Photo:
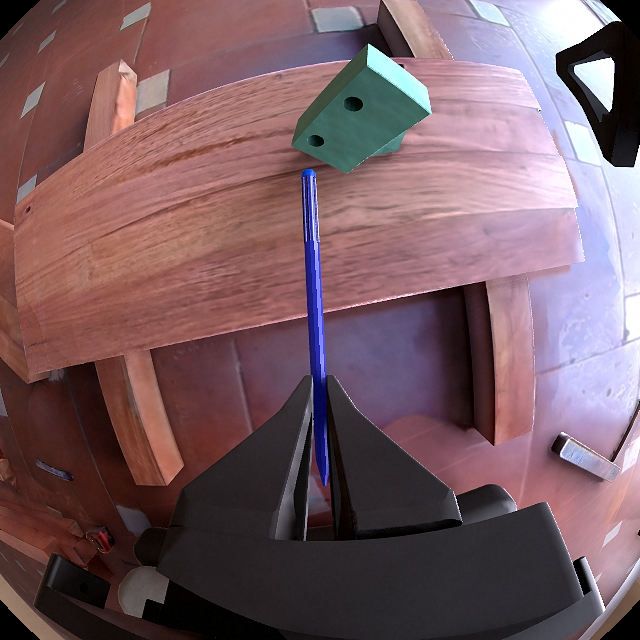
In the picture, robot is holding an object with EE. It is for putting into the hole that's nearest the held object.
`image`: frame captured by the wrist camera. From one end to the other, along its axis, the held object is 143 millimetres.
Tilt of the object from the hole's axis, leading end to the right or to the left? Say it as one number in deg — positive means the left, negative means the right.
11
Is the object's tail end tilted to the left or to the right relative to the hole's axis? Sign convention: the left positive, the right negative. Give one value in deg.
-11
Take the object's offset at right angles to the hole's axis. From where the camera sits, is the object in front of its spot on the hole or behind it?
in front
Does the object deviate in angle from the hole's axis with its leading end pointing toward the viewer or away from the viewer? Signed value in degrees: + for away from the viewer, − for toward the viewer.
-5
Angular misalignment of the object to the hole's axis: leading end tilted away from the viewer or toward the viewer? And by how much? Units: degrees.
5° toward
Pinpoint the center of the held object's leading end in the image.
x=308, y=171
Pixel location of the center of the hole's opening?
x=315, y=141
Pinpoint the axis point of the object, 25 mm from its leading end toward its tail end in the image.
x=310, y=218
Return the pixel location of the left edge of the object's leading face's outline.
x=301, y=171
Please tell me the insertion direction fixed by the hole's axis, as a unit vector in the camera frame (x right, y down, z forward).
[0.13, -0.97, 0.19]
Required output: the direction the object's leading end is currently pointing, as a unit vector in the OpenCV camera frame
[-0.05, -1.00, 0.08]
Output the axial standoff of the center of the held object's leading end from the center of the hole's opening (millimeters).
29.8
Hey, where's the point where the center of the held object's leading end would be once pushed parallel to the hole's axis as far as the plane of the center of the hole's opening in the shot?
x=316, y=131
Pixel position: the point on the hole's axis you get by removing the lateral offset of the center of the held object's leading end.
x=307, y=181
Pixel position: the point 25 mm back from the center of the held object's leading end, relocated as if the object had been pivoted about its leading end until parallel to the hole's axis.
x=299, y=214
